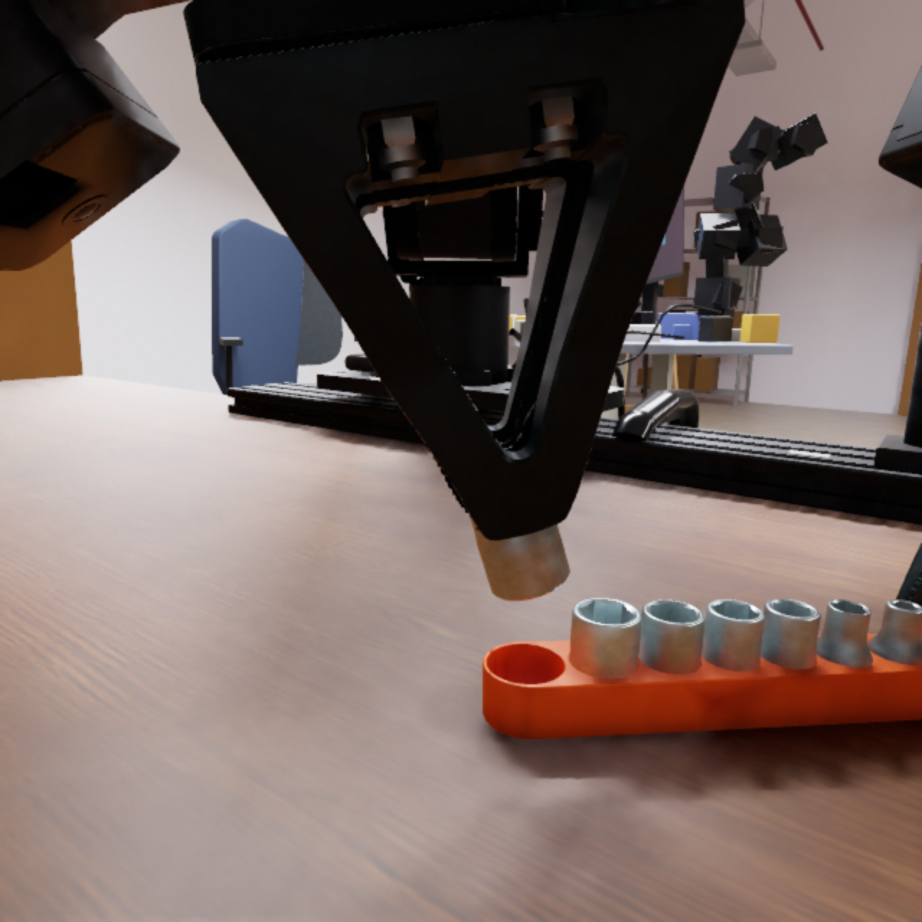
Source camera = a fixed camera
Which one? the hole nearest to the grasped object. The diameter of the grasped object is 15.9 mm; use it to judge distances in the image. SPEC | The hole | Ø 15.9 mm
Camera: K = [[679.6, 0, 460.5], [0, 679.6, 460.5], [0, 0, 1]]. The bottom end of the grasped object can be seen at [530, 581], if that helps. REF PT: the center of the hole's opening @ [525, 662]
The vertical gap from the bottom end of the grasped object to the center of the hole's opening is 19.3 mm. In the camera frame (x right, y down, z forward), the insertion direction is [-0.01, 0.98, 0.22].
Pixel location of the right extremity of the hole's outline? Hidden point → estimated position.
[565, 665]
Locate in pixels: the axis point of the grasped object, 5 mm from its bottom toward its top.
[524, 558]
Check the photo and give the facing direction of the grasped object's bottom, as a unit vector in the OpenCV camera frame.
[0.29, 0.93, 0.24]
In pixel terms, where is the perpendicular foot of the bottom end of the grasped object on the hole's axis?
[528, 574]
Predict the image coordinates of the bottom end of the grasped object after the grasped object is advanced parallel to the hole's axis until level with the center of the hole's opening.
[527, 670]
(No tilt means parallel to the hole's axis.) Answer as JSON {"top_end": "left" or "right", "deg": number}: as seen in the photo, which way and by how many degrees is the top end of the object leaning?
{"top_end": "left", "deg": 17}
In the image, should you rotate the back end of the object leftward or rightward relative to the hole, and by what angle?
Rightward, 17°
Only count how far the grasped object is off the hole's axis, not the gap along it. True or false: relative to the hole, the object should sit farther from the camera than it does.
True
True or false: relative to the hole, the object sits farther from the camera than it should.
False
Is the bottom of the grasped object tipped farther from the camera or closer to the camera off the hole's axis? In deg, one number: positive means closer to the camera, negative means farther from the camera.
-4
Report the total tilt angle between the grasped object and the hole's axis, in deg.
18
